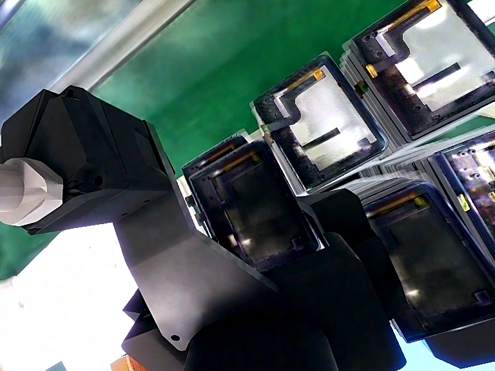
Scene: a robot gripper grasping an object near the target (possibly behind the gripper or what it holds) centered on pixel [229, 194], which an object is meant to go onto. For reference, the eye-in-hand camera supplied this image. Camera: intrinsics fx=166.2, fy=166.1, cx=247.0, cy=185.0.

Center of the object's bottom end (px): [251, 210]
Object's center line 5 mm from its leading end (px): [250, 211]
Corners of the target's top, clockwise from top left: [179, 167], [240, 130], [289, 225], [218, 257]
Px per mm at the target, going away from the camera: 0.8
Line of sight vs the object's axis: 14°
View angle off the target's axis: 20°
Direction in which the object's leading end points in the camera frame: [0.24, 0.03, 0.97]
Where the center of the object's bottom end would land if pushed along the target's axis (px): [255, 208]
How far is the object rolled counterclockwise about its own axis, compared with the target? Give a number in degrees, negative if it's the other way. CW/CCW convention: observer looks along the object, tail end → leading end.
0
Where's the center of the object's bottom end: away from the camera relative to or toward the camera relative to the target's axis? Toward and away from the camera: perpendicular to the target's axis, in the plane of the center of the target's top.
Toward
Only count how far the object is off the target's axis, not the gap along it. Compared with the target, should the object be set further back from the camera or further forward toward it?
Further back
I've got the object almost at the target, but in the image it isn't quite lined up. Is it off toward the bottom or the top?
bottom
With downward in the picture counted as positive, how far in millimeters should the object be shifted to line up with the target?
-23 mm
